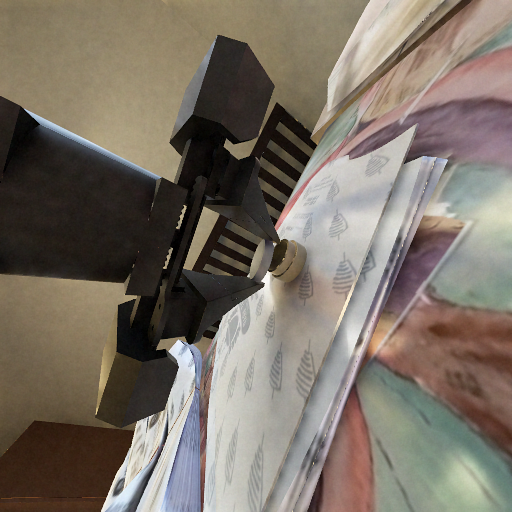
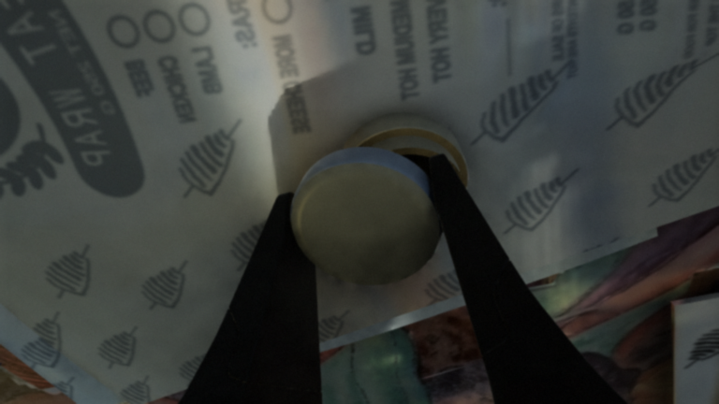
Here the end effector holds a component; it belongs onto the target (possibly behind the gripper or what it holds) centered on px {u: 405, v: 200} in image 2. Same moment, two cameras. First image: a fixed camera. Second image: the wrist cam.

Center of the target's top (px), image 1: (276, 255)
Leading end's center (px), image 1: (264, 261)
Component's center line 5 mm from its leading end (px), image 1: (259, 260)
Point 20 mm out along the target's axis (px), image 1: (258, 245)
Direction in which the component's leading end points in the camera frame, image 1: [0.93, 0.32, 0.18]
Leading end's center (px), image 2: (367, 212)
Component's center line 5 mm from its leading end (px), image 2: (365, 222)
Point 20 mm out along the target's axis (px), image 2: (415, 246)
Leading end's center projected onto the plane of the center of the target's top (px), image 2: (366, 200)
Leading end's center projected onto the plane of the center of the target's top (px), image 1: (270, 264)
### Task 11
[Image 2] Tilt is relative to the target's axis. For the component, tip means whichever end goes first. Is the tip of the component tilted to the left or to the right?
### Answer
The tip is tilted to the right.
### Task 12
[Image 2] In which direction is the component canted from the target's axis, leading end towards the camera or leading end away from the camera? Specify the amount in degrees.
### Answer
Away, 4°
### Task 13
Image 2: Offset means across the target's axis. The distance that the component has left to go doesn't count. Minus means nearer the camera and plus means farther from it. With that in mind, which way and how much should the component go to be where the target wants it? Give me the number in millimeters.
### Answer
+2.0 mm
